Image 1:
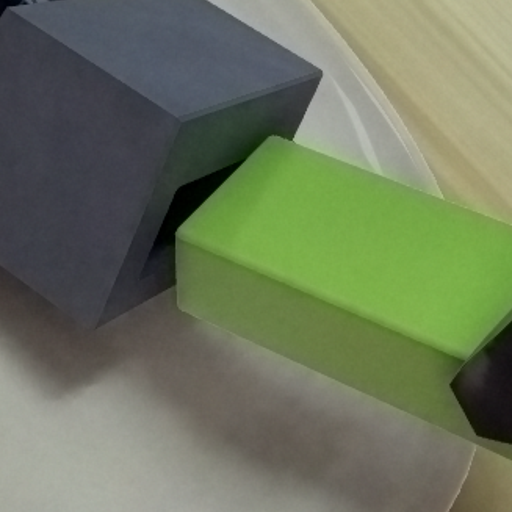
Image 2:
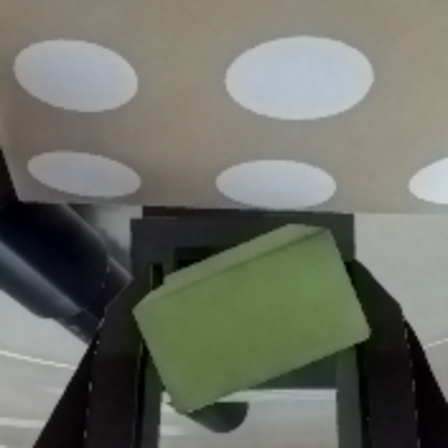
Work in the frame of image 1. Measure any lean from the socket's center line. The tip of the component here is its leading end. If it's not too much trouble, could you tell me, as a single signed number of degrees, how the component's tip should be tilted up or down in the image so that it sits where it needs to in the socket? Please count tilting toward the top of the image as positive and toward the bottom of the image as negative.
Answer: +10.3°
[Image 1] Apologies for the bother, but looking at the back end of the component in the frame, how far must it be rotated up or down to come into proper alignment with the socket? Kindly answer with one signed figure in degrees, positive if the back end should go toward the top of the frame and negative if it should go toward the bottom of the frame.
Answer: -10.3°
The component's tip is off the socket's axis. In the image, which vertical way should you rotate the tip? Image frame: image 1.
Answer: Up
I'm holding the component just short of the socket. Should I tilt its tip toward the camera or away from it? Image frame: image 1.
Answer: Toward the camera.
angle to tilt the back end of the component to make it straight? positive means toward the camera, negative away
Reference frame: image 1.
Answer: -6.0°
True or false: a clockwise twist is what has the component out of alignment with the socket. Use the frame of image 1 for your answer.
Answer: False
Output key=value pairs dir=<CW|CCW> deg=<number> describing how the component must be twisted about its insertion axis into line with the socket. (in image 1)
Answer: dir=CW deg=21.5
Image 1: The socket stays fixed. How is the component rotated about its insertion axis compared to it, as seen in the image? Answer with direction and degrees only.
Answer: counterclockwise 21.5 degrees
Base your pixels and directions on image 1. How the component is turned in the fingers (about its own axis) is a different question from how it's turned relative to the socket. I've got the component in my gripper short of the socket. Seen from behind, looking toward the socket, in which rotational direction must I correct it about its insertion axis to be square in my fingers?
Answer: Clockwise
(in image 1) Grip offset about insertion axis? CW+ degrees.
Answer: -21.9°
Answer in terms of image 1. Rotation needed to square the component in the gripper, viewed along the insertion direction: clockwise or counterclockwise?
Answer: Clockwise
